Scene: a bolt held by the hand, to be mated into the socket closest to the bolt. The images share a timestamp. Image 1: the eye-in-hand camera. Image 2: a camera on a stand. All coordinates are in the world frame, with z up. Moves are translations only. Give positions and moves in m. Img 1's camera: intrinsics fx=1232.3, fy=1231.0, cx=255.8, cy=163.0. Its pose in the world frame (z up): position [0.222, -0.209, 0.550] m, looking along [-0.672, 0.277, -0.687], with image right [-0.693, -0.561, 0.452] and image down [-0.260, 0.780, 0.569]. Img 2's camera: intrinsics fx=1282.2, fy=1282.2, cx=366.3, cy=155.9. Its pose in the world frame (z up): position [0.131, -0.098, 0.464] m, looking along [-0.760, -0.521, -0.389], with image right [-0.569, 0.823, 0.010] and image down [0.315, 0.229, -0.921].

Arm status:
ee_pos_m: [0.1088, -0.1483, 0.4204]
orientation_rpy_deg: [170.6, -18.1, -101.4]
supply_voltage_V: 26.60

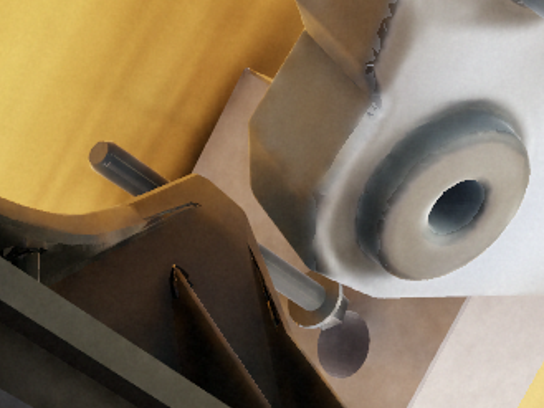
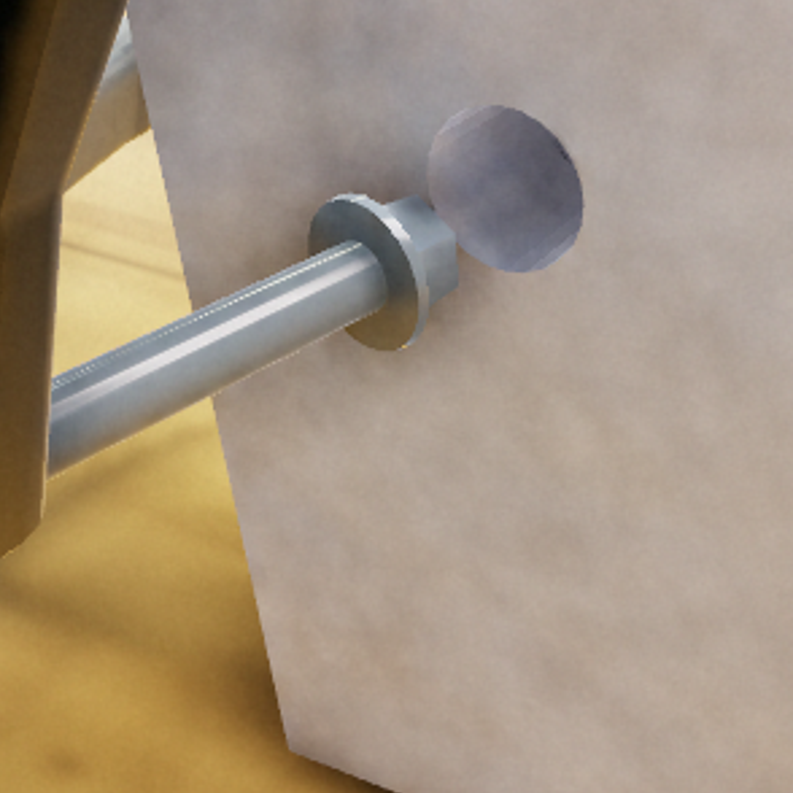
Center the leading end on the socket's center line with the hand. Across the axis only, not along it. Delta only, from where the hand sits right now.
[0.0000, 0.0037, 0.0037]
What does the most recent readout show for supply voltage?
26.60 V
